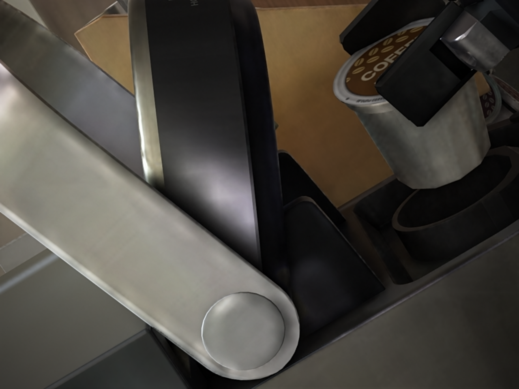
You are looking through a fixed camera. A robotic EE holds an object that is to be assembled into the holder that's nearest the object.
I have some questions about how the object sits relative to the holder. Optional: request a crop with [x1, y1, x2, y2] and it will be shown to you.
[299, 80, 519, 300]
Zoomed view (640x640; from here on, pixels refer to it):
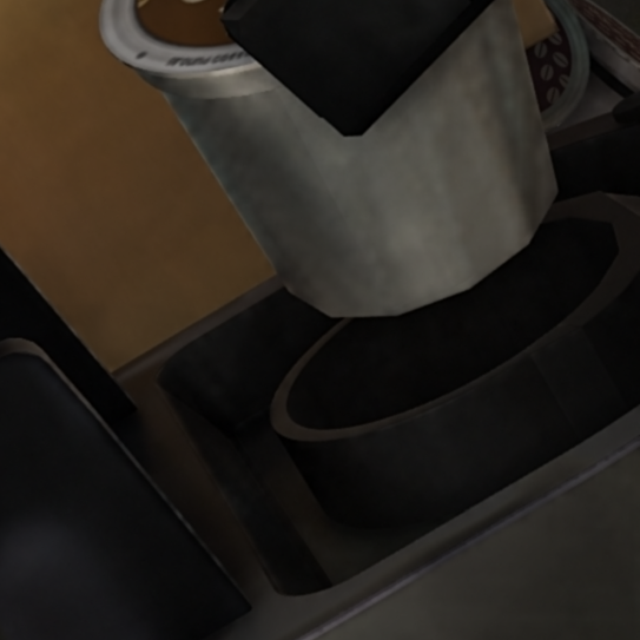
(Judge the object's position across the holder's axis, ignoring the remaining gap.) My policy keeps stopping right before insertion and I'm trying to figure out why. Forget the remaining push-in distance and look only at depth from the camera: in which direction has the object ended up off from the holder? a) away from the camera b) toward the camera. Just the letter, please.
a
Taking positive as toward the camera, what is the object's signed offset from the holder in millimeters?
-16 mm
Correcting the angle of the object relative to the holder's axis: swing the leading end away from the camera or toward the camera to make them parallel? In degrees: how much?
Toward, 15°
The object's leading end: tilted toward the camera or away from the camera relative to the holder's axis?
Away
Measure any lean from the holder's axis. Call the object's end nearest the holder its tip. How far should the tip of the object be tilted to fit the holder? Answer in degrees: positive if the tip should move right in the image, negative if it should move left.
+4°
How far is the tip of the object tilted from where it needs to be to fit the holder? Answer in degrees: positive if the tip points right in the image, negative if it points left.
-4°
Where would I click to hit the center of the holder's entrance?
(451, 323)
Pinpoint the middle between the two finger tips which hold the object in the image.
(202, 18)
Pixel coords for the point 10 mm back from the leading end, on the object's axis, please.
(393, 165)
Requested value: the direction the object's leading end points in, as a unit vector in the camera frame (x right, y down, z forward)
[0.44, 0.76, 0.49]
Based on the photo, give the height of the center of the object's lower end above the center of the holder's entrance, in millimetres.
8 mm
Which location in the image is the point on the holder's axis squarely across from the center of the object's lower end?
(421, 271)
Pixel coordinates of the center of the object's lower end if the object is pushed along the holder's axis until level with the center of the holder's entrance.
(450, 277)
